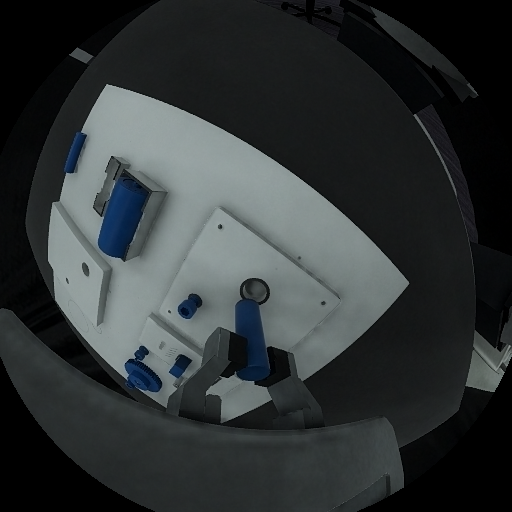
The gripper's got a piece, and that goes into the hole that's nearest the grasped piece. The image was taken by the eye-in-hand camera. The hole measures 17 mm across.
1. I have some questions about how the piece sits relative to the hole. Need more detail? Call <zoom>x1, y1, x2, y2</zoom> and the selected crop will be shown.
<zoom>170, 250, 310, 390</zoom>
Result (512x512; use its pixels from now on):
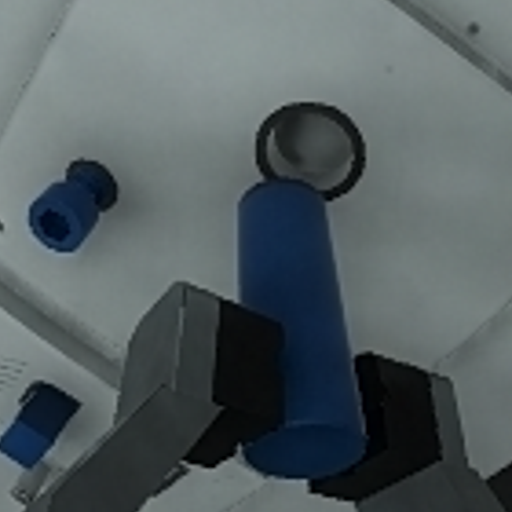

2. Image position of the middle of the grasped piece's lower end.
(281, 210)

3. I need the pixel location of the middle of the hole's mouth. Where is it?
(309, 153)

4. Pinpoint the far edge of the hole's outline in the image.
(297, 189)

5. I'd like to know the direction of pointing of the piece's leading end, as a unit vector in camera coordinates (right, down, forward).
[-0.09, -0.43, 0.90]

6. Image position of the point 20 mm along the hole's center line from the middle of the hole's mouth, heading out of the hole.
(292, 205)

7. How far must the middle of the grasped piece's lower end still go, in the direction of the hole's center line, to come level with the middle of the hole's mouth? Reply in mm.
14.1 mm

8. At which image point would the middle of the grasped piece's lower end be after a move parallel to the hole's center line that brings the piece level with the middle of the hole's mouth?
(294, 174)

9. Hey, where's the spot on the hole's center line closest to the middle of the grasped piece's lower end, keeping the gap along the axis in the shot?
(297, 188)

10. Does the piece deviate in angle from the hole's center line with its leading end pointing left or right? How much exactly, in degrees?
Left, 15 degrees

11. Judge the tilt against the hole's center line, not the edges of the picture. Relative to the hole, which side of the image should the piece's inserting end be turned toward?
Right

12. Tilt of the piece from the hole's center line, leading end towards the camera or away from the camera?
Towards

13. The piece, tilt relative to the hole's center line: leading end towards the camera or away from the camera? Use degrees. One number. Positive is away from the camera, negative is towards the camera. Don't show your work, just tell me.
-6

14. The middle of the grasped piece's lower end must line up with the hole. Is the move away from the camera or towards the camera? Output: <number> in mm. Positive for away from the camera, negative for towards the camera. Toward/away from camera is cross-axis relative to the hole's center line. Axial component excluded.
-5.4
